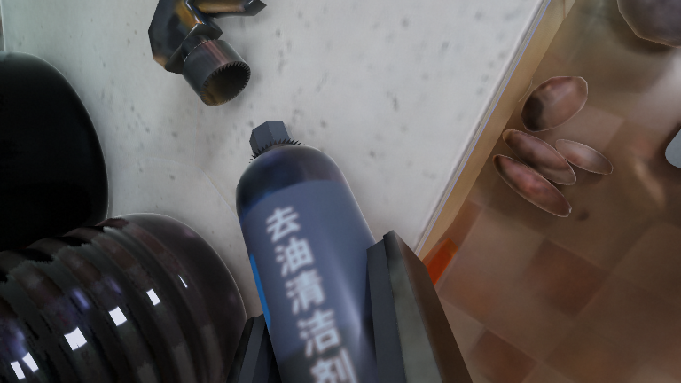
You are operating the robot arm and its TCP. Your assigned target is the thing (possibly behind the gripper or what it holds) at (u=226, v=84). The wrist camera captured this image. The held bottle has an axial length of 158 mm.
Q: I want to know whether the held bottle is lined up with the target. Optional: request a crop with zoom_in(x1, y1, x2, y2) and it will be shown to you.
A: zoom_in(160, 0, 440, 280)
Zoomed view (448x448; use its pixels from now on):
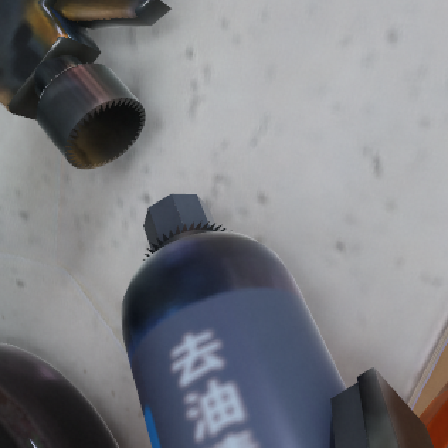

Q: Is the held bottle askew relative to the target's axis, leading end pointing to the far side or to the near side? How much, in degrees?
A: 21° to the far side

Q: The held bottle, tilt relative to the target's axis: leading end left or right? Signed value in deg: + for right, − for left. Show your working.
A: Leading end at [176, 217]
50 mm back along its center line: [225, 351]
If it were straight, that would be at [279, 340]
The difference has a component of 45.7 px left
At about 3.57 px/mm, that's 45.7 / 3.57 = 12.8 mm
Its tail end leans asin(12.8 / 50) = 15° that way, so its leading end points right
Answer: +15

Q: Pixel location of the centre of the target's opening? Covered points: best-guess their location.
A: [107, 135]

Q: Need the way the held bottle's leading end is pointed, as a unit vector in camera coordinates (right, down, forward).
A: [-0.36, -0.79, 0.50]

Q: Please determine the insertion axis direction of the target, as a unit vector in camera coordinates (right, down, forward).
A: [-0.64, -0.75, 0.17]

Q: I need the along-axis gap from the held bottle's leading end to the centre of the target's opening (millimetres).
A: 36.2

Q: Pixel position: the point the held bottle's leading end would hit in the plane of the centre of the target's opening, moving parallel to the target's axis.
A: [107, 134]
